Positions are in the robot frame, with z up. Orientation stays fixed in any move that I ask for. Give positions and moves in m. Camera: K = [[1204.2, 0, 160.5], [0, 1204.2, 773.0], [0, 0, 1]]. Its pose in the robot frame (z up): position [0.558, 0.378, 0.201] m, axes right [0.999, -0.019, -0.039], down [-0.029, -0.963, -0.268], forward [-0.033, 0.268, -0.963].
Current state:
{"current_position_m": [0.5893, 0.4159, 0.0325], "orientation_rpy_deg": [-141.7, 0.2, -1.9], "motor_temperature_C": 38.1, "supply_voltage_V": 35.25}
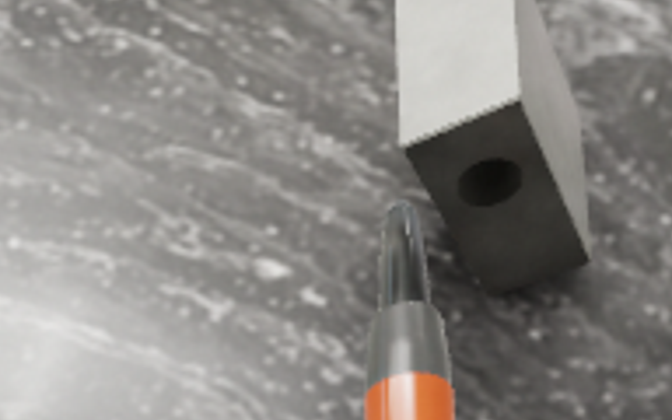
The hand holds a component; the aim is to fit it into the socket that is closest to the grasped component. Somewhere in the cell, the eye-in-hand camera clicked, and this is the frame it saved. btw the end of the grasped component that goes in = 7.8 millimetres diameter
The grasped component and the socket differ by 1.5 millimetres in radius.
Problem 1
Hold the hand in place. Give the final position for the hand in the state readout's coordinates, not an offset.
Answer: [0.5893, 0.4159, 0.0325]

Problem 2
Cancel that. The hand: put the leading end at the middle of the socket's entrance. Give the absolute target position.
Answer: [0.6051, 0.4218, 0.0294]
